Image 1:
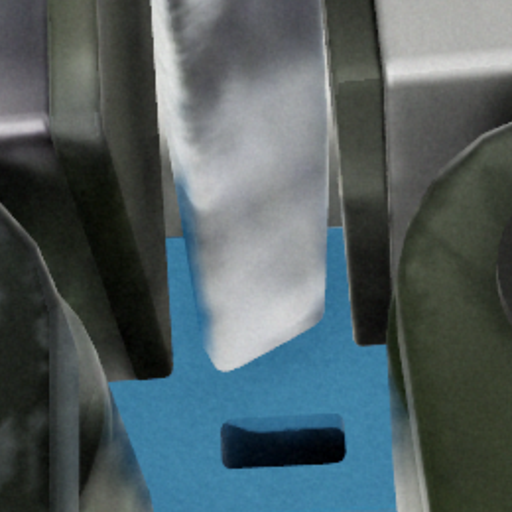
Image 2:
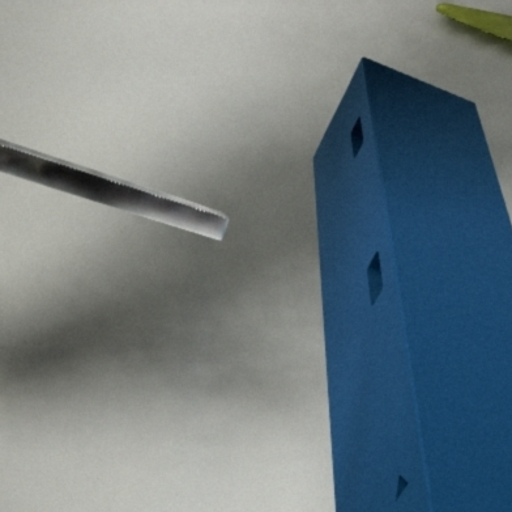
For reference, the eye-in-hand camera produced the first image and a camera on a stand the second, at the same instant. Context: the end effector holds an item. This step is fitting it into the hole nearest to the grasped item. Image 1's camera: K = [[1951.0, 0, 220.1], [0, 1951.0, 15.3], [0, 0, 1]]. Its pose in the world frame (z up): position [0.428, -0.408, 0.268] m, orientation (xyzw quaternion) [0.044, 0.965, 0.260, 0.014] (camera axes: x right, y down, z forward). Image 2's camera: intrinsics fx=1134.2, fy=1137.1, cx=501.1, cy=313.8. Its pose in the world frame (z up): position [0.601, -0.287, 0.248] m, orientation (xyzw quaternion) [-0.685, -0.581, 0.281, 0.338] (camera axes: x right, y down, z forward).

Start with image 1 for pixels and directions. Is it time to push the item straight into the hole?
No. Twist the item 27 degrees clockwise, as seen from its tail end. Then push it straight in.
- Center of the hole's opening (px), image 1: [282, 440]
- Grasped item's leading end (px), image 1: [263, 330]
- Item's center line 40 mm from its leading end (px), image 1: [231, 85]
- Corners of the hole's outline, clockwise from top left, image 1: [220, 419], [343, 412], [346, 463], [221, 469]
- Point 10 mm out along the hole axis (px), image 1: [276, 403]
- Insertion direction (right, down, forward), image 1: [0.08, 0.52, 0.85]
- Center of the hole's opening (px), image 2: [374, 278]
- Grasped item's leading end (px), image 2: [224, 226]
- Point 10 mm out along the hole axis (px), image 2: [322, 261]
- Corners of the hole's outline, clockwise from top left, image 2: [378, 248], [383, 287], [371, 308], [366, 269]
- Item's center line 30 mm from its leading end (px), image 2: [40, 167]
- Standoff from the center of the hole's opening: 28.1 mm
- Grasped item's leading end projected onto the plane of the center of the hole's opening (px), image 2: [375, 276]
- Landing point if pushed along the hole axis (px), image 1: [282, 445]
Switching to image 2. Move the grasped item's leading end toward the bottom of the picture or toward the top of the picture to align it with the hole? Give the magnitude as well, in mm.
Down, 0.3 mm
